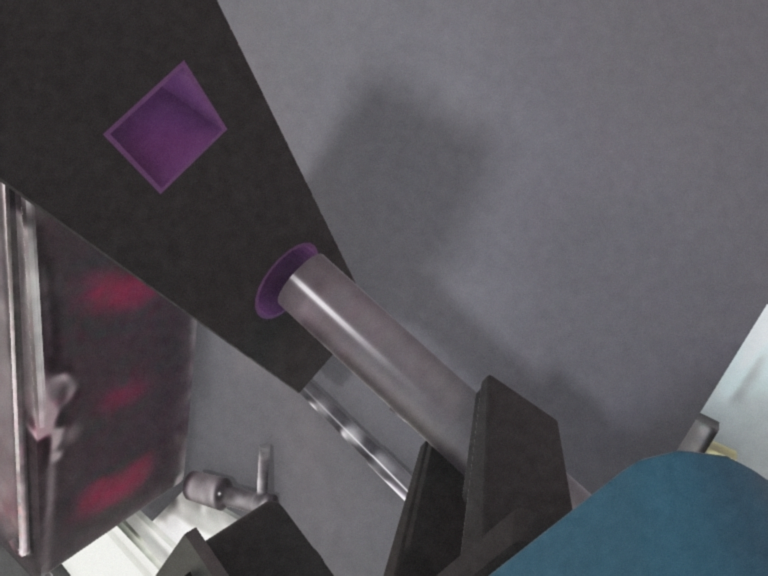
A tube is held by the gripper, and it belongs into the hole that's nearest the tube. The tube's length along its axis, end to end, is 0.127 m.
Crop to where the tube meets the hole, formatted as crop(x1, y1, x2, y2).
crop(180, 150, 500, 470)
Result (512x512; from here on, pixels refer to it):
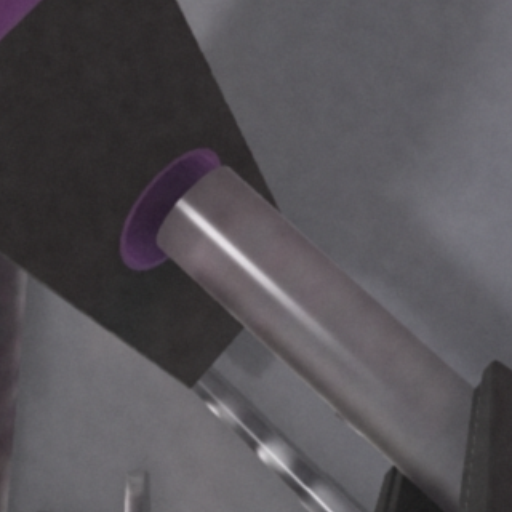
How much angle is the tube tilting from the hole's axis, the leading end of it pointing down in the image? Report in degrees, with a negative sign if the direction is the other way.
-4
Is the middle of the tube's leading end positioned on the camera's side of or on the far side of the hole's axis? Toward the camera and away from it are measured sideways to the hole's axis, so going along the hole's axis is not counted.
Camera's side
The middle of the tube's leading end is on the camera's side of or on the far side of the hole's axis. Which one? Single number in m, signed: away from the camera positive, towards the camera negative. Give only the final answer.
-0.0026
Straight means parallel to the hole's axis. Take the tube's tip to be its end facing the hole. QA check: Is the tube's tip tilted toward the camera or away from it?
The tip is tilted 11° toward the camera.
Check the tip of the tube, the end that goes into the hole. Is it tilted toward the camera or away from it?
Toward the camera
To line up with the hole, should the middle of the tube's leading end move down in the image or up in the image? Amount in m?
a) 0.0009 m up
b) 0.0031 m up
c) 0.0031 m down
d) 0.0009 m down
c
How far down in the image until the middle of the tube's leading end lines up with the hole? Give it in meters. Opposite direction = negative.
0.0031
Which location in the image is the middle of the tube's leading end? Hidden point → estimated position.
[188, 202]
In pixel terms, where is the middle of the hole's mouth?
[173, 210]
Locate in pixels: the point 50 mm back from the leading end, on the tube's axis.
[384, 380]
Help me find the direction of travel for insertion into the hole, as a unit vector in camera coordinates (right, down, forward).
[-0.75, -0.56, 0.34]
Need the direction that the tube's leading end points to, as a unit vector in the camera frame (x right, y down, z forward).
[-0.74, -0.65, 0.16]
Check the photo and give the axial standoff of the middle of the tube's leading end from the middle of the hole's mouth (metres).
0.0027 m
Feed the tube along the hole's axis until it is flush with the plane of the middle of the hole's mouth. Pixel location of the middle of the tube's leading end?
[178, 194]
